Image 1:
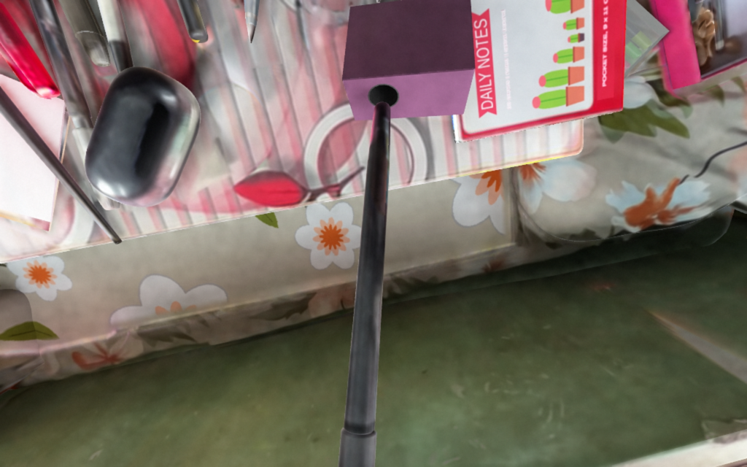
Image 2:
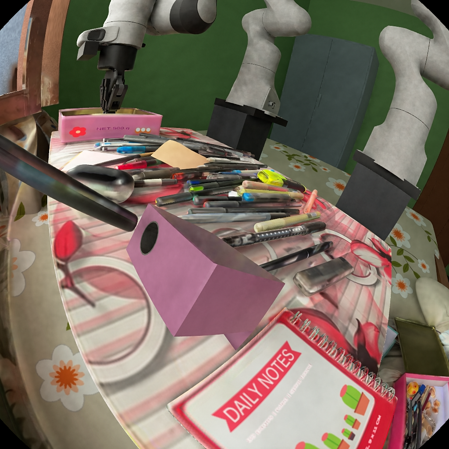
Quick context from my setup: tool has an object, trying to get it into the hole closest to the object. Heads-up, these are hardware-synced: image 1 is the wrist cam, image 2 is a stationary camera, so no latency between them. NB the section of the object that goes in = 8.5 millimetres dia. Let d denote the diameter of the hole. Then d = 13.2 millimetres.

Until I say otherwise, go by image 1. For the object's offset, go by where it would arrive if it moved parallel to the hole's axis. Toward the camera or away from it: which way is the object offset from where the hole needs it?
Toward
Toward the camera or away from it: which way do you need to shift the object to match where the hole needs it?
Away
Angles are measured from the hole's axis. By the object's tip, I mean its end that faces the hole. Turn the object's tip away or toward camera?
toward
